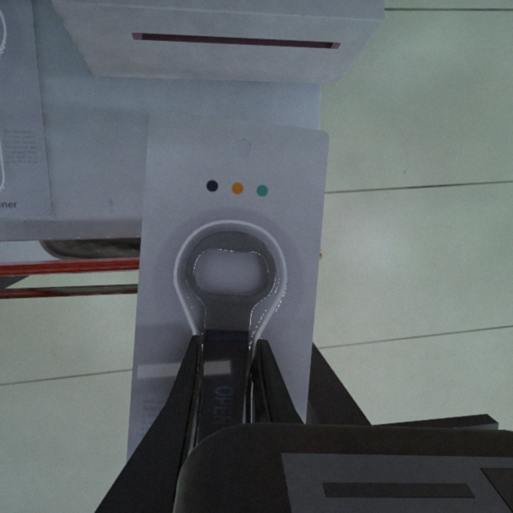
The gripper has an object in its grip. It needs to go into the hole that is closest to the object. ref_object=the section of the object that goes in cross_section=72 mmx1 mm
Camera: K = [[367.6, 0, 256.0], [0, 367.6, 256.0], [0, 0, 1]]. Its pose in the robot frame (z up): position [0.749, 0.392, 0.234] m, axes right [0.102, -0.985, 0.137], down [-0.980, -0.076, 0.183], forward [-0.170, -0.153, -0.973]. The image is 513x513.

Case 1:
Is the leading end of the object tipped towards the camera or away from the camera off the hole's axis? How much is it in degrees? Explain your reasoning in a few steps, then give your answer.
If it were straight, the object would be seen about 69° from end-on
It's seen about 72° from end-on
Its tail end leans 72 - 69 = 3° away from the camera, so its leading end points towards the camera
Answer: Towards, 3°

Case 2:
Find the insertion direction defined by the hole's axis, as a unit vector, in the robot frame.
[0.97, 0.11, -0.20]

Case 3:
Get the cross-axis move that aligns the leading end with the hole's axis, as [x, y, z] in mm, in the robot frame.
[0.5, 0.2, 2.4]

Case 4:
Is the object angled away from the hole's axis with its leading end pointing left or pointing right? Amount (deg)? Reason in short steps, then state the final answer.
Leading end at (242, 121)
50 mm back along its center line: (233, 246)
If it were straight, that would be at (246, 246)
The difference has a component of 13.7 px left
At about 2.5 px/mm, that's 13.7 / 2.5 = 5.5 mm
Its tail end leans asin(5.5 / 50) = 6° that way, so its leading end points right
Answer: Right, 6°

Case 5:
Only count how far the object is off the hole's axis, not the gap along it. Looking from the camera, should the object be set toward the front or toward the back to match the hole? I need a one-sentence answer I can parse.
It should be set toward the front.

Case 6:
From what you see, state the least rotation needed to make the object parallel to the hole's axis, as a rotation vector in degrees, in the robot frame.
[1, 3, 6]
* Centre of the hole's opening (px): (240, 41)
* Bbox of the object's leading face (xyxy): [151, 110, 328, 131]
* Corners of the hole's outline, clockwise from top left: (140, 33), (333, 42), (330, 48), (142, 39)
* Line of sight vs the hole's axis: 59°
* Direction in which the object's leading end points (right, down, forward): [0.08, -1.00, -0.03]
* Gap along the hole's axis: 30.6 mm
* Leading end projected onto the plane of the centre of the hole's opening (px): (239, 44)
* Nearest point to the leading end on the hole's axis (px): (242, 118)
